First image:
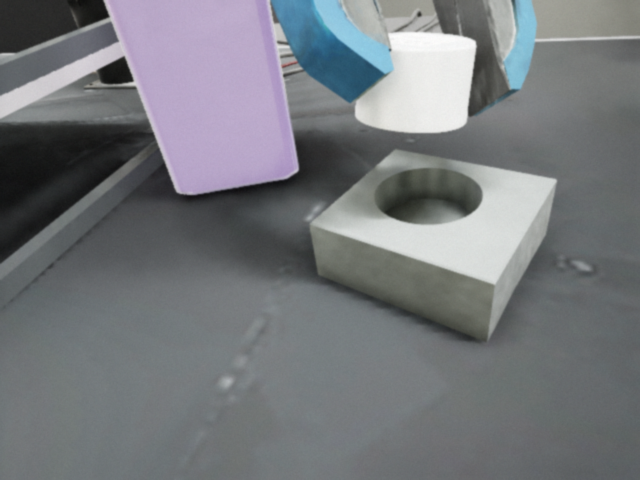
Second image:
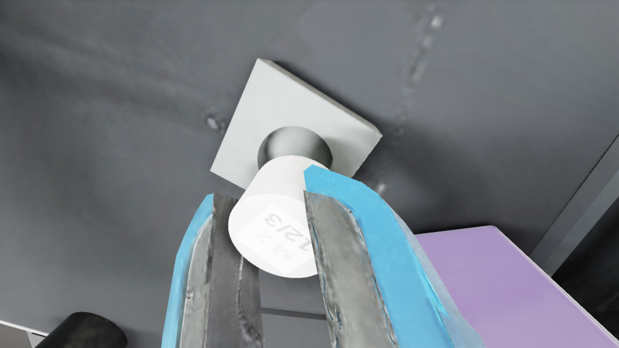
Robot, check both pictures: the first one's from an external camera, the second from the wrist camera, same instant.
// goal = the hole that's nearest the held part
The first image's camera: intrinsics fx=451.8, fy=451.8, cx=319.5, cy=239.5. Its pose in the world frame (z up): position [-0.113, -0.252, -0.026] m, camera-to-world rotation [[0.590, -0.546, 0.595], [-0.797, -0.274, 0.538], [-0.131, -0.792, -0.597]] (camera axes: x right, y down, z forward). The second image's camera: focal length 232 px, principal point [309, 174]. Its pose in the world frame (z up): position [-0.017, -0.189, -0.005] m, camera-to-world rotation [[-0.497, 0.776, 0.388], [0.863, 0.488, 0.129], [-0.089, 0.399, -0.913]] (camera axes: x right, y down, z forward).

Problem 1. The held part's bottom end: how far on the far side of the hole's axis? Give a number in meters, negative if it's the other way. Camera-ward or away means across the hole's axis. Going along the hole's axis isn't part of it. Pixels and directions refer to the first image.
+0.0026

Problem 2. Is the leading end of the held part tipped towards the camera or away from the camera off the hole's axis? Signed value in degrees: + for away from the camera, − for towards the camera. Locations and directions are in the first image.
-7.1

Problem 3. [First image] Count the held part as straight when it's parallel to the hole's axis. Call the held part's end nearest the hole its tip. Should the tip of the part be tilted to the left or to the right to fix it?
The tip should be tilted to the right.

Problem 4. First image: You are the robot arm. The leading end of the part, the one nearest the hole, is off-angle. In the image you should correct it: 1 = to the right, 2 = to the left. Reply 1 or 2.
1
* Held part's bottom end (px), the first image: [409, 117]
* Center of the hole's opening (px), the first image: [427, 193]
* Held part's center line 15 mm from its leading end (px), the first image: [413, 75]
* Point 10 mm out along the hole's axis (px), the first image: [427, 172]
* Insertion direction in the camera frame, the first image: [0.13, 0.79, 0.60]
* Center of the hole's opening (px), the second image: [294, 163]
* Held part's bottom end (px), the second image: [298, 196]
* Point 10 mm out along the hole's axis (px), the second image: [291, 170]
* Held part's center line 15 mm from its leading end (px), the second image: [289, 219]
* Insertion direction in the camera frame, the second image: [0.09, -0.40, 0.91]
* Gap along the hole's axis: 0.0324 m
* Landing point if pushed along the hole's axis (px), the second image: [305, 169]
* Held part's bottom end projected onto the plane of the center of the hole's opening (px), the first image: [410, 190]
